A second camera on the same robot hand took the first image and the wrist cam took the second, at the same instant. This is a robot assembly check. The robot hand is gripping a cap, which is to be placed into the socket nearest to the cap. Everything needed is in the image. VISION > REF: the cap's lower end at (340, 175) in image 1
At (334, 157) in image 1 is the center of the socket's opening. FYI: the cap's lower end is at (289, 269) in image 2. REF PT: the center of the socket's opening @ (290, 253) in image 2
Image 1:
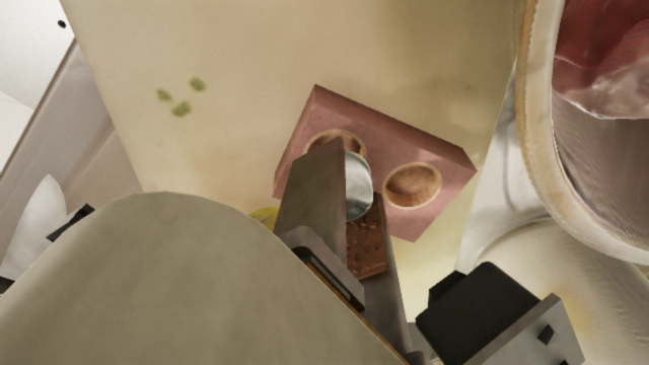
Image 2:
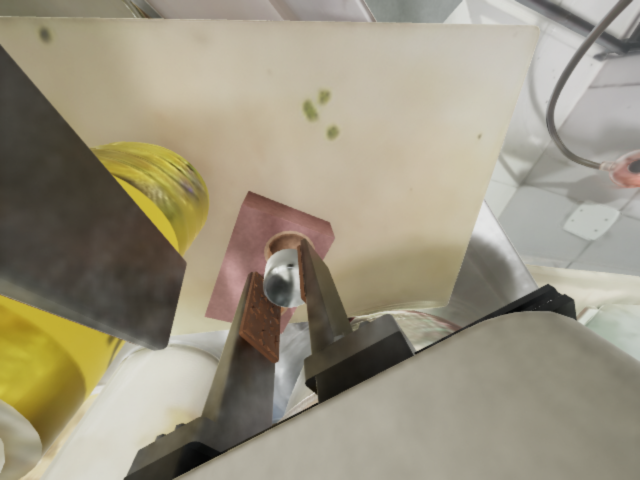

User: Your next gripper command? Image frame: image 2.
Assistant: Tilt the cap's tail end 4° away from the camera, pivoting on its leading end. Shift the cap 2.2 mm towards the camera. Then push it straight in.
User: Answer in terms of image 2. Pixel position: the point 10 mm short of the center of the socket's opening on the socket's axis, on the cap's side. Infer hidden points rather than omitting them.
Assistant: (289, 261)
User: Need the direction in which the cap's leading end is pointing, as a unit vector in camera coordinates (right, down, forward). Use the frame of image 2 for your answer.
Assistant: [-0.12, -0.43, 0.89]
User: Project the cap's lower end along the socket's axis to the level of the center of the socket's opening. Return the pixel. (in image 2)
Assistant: (289, 256)
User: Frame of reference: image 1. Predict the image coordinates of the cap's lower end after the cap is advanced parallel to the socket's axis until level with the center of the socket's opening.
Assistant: (338, 158)
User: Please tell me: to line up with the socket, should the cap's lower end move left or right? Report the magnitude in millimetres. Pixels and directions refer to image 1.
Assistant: left, 2.2 mm
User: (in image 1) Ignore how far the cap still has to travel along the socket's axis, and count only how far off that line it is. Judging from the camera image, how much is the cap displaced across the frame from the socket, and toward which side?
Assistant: 2.2 mm toward the right
